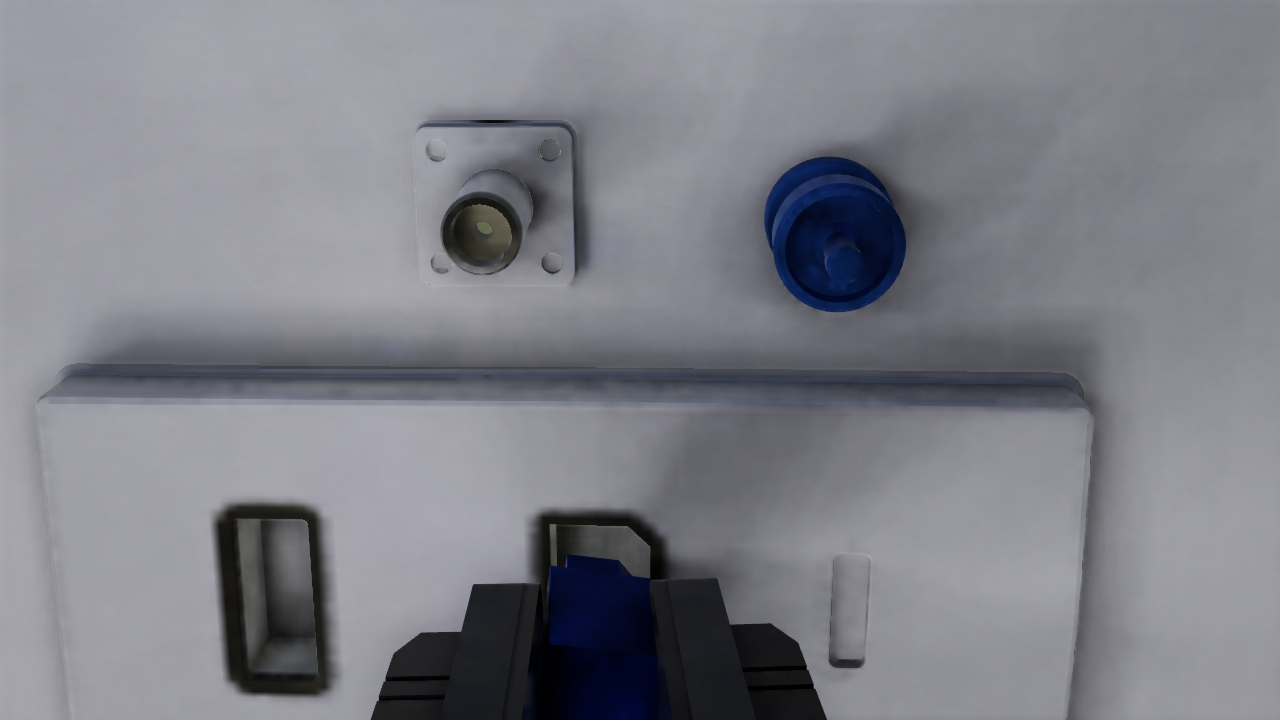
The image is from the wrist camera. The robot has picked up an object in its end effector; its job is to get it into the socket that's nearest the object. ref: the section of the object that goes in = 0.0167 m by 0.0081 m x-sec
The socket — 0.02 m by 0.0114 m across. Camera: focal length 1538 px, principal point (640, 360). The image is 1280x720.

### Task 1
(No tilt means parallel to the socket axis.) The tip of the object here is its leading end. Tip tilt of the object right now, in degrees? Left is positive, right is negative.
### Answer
+4°
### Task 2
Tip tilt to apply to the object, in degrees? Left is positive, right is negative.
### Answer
-4°
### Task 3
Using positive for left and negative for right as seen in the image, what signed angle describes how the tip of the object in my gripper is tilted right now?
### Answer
4°
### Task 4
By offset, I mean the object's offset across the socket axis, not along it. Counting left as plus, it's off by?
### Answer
1 mm
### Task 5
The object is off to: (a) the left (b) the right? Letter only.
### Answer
a
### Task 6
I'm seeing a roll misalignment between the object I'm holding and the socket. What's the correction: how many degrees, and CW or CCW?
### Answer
8° CCW
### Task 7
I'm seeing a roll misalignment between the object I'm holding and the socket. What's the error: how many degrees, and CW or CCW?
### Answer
8° CW
